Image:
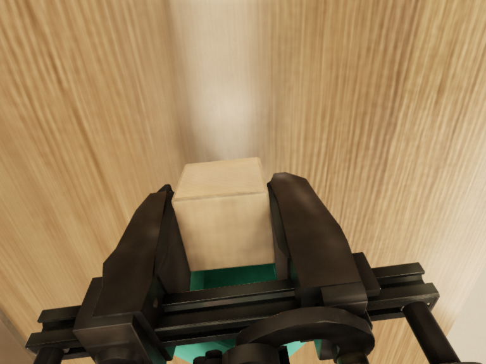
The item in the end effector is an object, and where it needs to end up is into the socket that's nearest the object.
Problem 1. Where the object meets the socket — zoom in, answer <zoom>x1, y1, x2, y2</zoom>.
<zoom>120, 110, 320, 310</zoom>
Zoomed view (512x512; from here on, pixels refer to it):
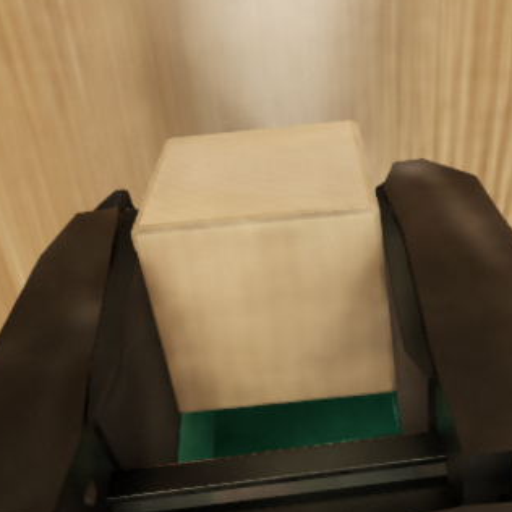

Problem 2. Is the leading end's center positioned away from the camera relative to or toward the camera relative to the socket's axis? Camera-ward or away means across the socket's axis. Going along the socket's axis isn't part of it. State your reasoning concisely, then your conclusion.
Leading end at (287, 340), socket at (282, 370)
Gap along the axis ≈ 4.3 mm
Pushed straight in, it lands at (293, 360)
Its miss has a component of 6.0 px away from the camera
Scale that way ≈ 4.47 px/mm
Offset = 6.0 / 4.47 = 1.3 mm
Answer: away

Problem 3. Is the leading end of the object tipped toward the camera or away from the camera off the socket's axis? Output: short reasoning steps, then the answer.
If it were straight, the object would be seen about 48° from end-on
It's seen about 54° from end-on
Its tail end leans 54 - 48 = 6° away from the camera, so its leading end points toward the camera
Answer: toward

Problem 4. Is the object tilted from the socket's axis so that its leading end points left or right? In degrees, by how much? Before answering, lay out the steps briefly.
Leading end at (287, 340)
30 mm back along its center line: (260, 164)
If it were straight, that would be at (242, 178)
The difference has a component of 21.6 px right
At about 7.32 px/mm, that's 21.6 / 7.32 = 3.0 mm
Its tail end leans asin(3.0 / 30) = 6° that way, so its leading end points left
Answer: left, 6°

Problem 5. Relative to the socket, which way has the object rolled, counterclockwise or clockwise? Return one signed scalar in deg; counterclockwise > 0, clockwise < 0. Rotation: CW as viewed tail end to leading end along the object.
-1

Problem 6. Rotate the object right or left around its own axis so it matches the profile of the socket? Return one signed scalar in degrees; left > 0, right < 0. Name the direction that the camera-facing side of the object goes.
-1

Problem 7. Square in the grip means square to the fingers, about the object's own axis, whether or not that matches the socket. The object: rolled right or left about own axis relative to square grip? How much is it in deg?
left, 1°

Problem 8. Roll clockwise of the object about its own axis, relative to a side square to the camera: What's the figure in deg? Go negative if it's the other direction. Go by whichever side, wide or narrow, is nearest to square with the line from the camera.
6
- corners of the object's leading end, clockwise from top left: (200, 298), (377, 280), (398, 394), (174, 416)
